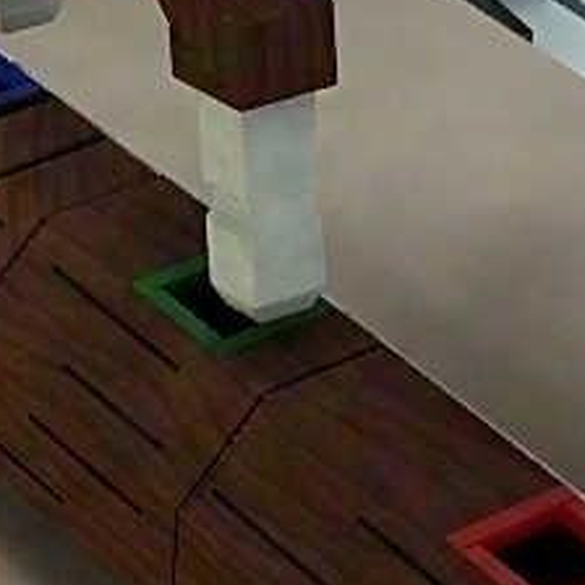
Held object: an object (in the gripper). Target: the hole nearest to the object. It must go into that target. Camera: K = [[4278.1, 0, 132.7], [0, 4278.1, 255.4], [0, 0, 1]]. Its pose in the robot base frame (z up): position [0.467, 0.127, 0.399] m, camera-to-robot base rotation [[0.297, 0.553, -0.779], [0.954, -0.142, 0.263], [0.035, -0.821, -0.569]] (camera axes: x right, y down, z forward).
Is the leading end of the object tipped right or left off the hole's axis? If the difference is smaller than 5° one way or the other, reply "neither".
right
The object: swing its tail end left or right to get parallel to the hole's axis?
right
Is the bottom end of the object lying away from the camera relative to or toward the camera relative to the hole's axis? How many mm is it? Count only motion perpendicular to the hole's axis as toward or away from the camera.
toward, 8 mm
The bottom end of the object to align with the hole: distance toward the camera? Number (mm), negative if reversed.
-8
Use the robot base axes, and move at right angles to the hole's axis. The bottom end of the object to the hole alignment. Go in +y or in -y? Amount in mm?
-y, 2 mm
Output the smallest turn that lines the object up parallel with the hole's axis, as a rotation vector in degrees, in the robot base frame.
[-3, 13, 0]
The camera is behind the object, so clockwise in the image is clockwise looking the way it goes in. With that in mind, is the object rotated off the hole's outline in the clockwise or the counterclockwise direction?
It's rotated off in the clockwise direction.
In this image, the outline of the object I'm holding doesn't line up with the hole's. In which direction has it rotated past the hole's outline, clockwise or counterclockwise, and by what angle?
Clockwise, 6°.
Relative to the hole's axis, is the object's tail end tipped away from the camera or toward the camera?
away
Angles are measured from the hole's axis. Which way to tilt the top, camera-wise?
Toward the camera.
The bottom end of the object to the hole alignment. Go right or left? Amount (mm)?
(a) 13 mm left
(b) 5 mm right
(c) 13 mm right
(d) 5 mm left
d
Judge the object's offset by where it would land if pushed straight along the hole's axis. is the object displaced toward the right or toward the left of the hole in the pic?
toward the right
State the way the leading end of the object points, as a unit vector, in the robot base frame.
[0.22, 0.04, -0.97]
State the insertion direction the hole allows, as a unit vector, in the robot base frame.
[0.00, 0.00, -1.00]
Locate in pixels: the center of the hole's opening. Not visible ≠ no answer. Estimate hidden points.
(233, 295)
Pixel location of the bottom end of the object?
(269, 306)
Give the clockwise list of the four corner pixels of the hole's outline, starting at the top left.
(164, 287), (242, 256), (303, 303), (224, 335)
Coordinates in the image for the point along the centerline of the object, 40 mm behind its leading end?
(252, 40)
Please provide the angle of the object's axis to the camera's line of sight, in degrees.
66°
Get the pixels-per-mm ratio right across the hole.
7.0
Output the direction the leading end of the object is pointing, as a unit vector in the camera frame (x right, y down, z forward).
[0.07, 0.92, 0.40]
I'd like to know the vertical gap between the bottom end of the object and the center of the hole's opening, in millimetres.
4 mm
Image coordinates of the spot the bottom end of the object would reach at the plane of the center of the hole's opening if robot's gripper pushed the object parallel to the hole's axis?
(268, 328)
